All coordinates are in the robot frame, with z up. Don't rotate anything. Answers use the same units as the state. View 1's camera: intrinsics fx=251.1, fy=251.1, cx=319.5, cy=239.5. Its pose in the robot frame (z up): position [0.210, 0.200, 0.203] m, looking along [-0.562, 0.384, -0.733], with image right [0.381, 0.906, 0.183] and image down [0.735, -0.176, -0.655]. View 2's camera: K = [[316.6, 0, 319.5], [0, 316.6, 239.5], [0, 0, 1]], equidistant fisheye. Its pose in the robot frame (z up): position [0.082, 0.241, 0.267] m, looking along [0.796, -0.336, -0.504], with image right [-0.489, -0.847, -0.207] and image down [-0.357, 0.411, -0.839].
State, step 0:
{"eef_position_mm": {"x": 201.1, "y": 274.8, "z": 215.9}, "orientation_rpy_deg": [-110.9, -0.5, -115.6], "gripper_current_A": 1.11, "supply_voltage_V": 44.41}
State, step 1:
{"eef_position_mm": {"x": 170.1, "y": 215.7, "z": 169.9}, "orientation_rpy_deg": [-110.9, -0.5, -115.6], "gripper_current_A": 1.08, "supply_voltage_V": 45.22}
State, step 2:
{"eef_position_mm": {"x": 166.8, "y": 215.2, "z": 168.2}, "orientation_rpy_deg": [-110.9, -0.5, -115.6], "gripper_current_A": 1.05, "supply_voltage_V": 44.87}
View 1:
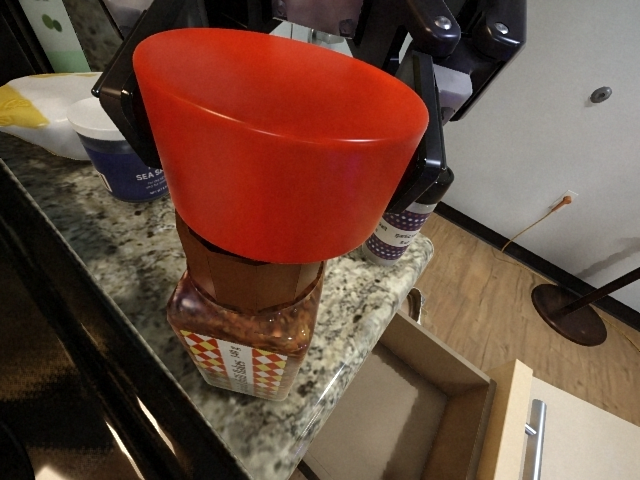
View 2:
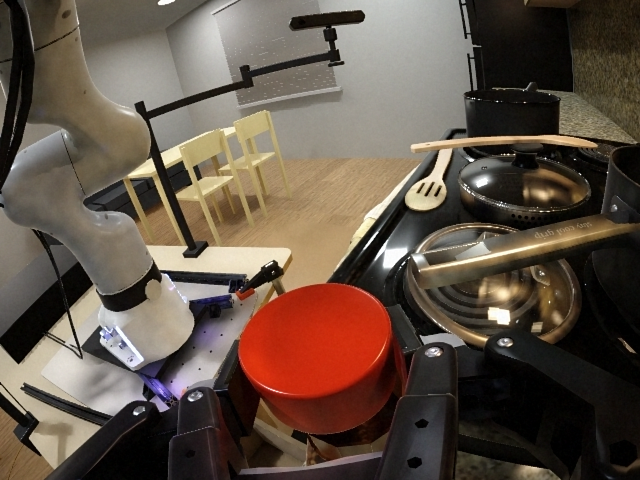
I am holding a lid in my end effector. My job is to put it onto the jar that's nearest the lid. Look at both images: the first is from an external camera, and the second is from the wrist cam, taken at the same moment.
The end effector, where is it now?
{"x": 166.8, "y": 215.2, "z": 168.2}
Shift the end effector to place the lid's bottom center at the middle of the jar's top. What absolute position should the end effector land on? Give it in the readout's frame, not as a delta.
{"x": 159.6, "y": 210.4, "z": 157.4}
